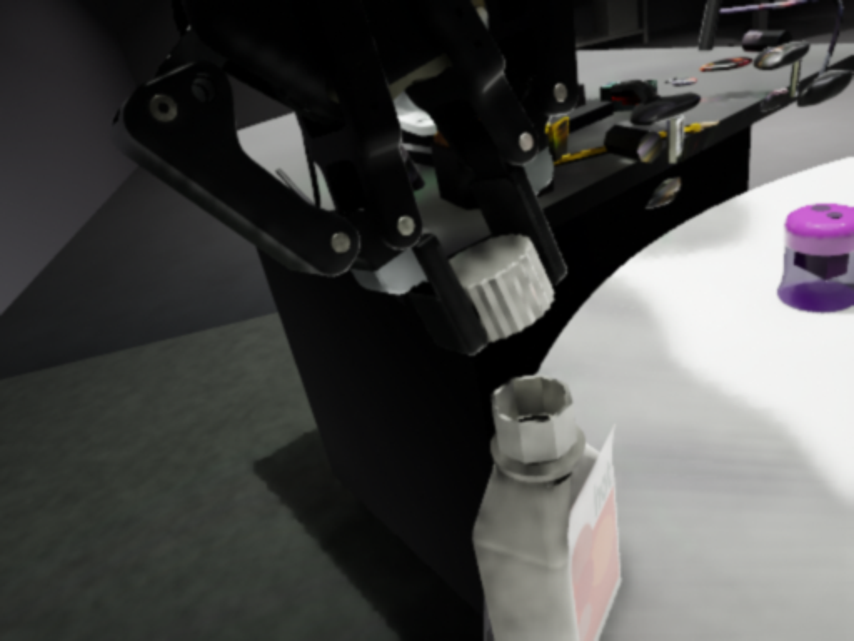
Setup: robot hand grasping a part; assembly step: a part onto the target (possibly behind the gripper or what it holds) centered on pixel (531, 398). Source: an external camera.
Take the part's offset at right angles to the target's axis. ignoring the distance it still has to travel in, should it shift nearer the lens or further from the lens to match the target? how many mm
nearer the lens, 4.8 mm
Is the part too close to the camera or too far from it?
Too far
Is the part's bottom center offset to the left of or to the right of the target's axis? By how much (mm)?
4.6 mm left
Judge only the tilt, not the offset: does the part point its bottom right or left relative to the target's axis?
right
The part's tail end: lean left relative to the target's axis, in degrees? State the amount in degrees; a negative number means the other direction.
14.7
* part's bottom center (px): (503, 312)
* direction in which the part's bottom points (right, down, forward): [0.43, 0.82, 0.39]
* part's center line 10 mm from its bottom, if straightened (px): (499, 283)
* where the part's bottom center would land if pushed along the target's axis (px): (515, 391)
